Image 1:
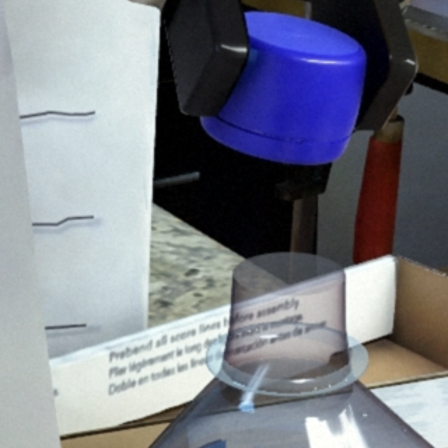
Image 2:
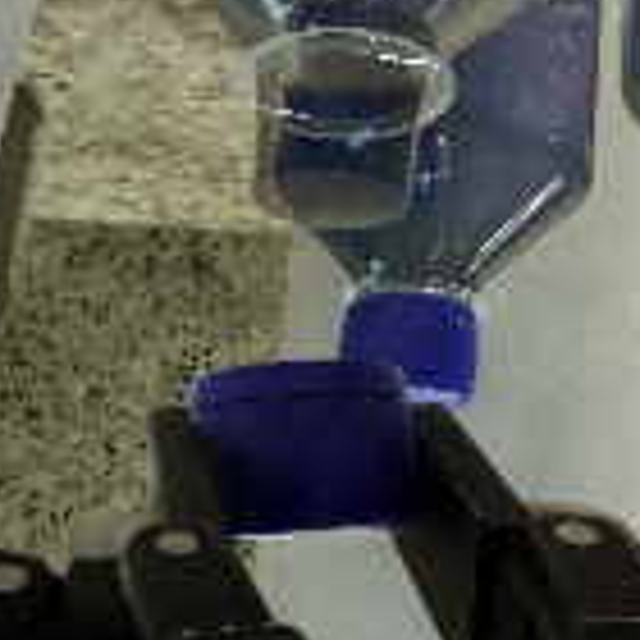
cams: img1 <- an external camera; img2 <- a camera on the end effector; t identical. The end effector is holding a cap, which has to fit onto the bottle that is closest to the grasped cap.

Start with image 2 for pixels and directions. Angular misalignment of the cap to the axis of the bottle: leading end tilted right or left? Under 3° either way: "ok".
left

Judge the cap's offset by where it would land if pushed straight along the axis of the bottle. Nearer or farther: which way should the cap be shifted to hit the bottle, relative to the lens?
Farther

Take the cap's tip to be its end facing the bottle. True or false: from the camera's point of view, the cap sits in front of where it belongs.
True

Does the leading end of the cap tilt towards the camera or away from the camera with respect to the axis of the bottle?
towards

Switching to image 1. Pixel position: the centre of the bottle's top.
(289, 273)

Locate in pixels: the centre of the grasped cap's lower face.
(272, 137)

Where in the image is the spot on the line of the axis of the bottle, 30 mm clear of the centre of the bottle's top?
(292, 131)

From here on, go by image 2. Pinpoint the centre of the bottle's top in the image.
(329, 201)

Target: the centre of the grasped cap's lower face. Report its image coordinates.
(294, 376)

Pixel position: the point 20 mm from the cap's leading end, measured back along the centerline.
(305, 521)

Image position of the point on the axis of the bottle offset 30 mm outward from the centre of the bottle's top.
(310, 398)

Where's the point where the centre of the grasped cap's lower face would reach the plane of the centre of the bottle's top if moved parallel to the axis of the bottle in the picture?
(313, 190)

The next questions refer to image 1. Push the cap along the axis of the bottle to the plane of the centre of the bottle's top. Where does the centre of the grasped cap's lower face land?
(269, 268)
